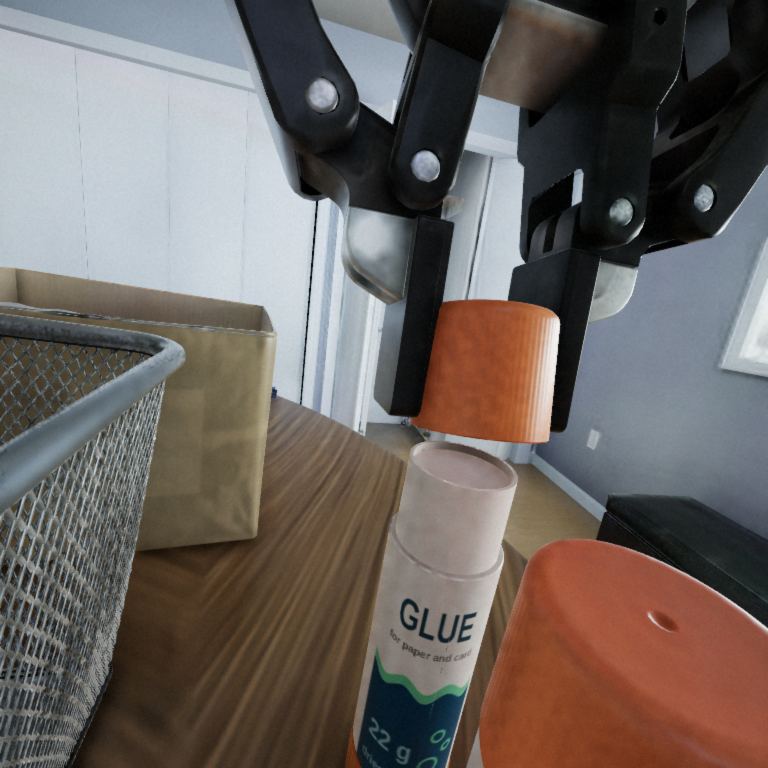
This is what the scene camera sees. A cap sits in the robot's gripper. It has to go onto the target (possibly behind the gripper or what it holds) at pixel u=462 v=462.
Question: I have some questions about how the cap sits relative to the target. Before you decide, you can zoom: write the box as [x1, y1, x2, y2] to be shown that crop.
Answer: [340, 270, 660, 590]
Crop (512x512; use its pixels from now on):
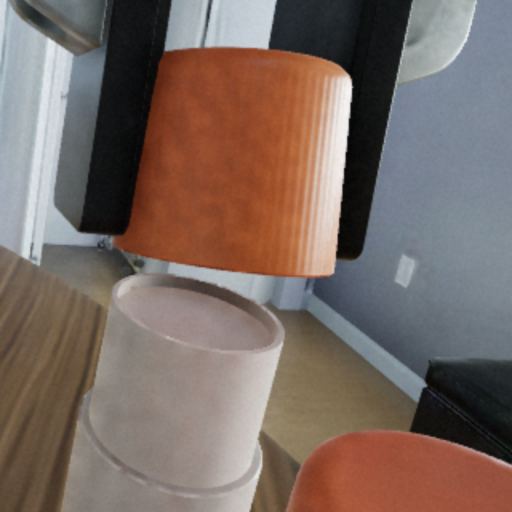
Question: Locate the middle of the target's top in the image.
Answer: [196, 307]
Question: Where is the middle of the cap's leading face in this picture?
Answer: [217, 256]
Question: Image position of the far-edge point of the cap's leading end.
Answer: [221, 248]
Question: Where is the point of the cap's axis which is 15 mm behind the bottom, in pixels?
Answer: [229, 142]
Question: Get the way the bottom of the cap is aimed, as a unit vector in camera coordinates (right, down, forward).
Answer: [-0.11, 0.99, 0.00]
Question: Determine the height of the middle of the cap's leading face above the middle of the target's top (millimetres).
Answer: 9.0
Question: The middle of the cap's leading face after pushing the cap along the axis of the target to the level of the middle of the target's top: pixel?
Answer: [203, 318]
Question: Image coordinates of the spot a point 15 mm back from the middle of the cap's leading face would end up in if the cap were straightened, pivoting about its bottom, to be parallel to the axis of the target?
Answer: [243, 145]
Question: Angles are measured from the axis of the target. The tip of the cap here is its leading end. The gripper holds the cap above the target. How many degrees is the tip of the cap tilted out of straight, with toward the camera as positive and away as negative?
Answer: +12°
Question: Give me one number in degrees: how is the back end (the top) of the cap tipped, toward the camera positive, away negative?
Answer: -12°
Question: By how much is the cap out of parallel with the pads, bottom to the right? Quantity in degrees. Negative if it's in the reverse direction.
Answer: +1
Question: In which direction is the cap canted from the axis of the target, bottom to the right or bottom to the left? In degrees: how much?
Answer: 7 degrees right
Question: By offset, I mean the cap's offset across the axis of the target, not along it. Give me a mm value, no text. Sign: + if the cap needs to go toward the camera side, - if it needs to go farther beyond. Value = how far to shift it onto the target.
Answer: -3.1
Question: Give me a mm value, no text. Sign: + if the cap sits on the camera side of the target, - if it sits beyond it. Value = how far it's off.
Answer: 3.1
